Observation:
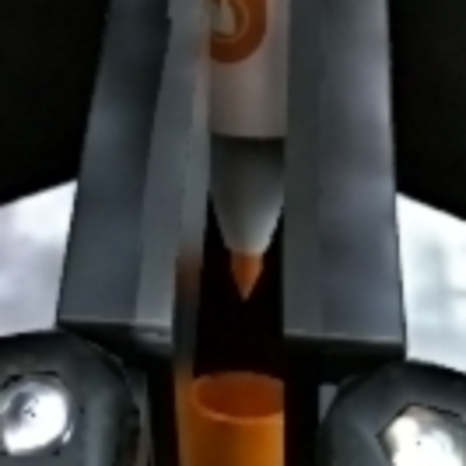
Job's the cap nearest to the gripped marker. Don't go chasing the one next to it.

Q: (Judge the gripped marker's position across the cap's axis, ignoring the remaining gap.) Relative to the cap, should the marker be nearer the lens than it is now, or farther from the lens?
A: Nearer
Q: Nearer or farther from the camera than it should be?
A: farther
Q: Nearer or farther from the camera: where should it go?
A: nearer
